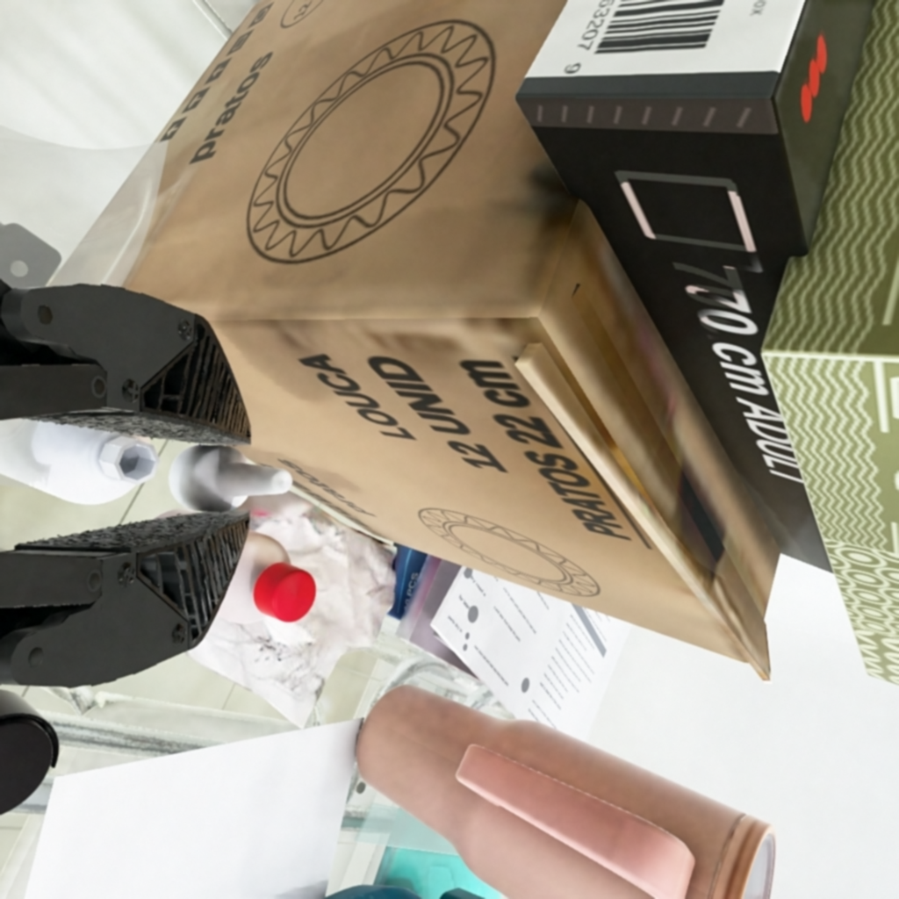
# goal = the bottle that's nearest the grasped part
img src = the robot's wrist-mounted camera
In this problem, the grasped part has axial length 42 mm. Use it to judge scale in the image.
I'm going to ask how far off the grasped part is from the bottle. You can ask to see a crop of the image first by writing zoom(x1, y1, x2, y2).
zoom(70, 350, 370, 650)
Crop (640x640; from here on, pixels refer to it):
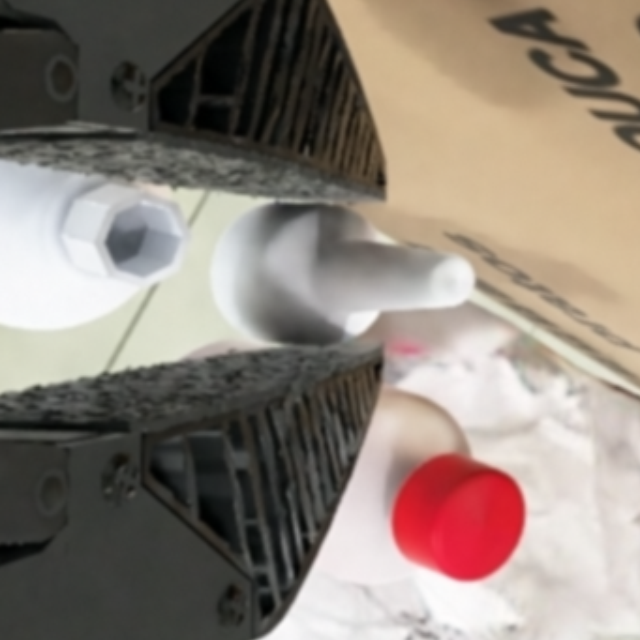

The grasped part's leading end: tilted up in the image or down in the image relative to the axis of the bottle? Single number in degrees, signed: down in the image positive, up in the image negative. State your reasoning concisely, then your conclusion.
Leading end at (276, 272)
30 mm back along its center line: (398, 277)
If it were straight, that would be at (404, 307)
The difference has a component of 26.8 px up in the image
At about 8.15 px/mm, that's 26.8 / 8.15 = 3.3 mm
Its tail end leans asin(3.3 / 30) = 6° that way, so its leading end points down in the image
Answer: 6

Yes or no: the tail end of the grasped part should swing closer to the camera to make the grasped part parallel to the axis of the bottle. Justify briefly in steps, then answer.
If it were straight, the grasped part would be seen about 31° from end-on
It's seen about 28° from end-on
Its tail end leans 31 - 28 = 3° closer to the camera, so its leading end points farther from the camera
Answer: no

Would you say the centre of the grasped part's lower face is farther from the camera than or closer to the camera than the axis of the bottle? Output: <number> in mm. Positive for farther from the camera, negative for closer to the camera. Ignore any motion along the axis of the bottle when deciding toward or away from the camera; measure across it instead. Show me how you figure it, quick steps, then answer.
Leading end at (276, 272), bottle at (144, 239)
Gap along the axis ≈ 33.9 mm
Pushed straight on, it lands at (158, 241)
Its miss has a component of 14.1 px farther from the camera
Scale that way ≈ 6.42 px/mm
Offset = 14.1 / 6.42 = 2.2 mm
Answer: 2.2
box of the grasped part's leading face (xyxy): [207, 202, 340, 343]
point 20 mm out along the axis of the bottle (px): (210, 257)
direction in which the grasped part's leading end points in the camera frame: [-0.75, 0.01, 0.66]
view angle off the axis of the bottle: 26 degrees
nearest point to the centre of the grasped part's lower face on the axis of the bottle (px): (261, 271)
